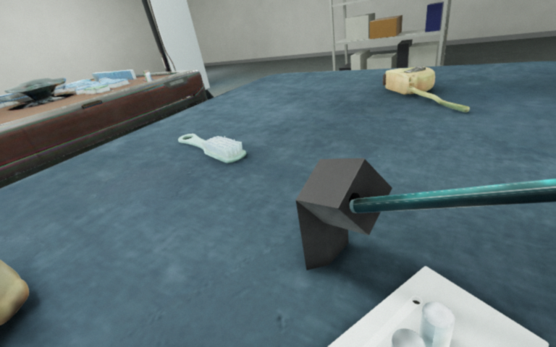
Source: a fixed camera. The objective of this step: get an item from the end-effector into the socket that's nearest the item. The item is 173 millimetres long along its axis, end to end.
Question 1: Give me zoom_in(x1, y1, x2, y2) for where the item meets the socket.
zoom_in(300, 160, 400, 260)
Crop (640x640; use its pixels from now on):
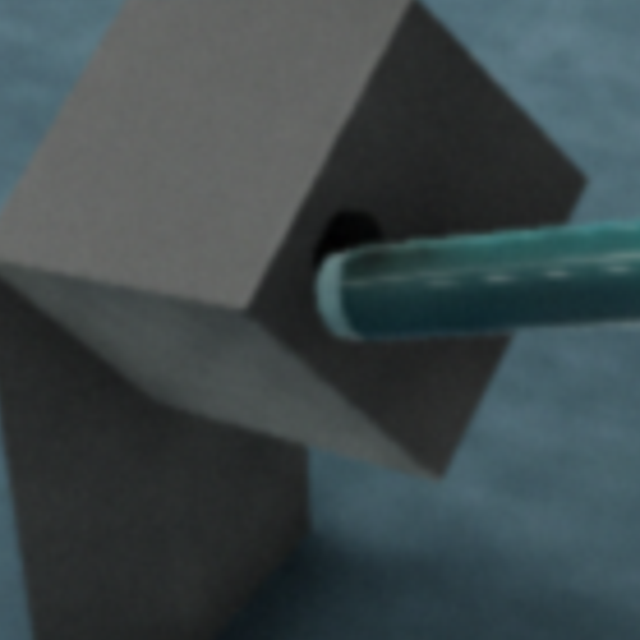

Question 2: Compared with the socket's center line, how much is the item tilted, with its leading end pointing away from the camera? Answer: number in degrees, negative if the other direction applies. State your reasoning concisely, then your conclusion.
If it were straight, the item would be seen about 46° from end-on
It's seen about 55° from end-on
Its back end leans 55 - 46 = 9° away from the camera, so its leading end points towards the camera
Answer: -9

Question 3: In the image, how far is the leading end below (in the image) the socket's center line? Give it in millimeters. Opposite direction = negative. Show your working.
Leading end at (335, 296), socket at (351, 258)
Gap along the axis ≈ 2.3 mm
Pushed straight in, it lands at (313, 292)
Its miss has a component of 39.4 px down in the image
Scale that way ≈ 12.72 px/mm
Offset = 39.4 / 12.72 = 3.1 mm
Answer: 3.1

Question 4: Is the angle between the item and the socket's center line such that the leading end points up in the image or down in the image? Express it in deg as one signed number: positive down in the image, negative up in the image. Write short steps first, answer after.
Leading end at (335, 296)
20 mm back along its center line: (581, 276)
If it were straight, that would be at (552, 335)
The difference has a component of 62.7 px up in the image
At about 14.72 px/mm, that's 62.7 / 14.72 = 4.3 mm
Its back end leans asin(4.3 / 20) = 12° that way, so its leading end points down in the image
Answer: 12

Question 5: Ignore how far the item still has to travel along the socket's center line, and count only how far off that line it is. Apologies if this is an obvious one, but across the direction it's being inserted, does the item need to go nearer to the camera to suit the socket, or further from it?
further

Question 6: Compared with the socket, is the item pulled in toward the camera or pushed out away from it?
Pulled in
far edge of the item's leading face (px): (360, 301)
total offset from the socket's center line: 4.7 mm
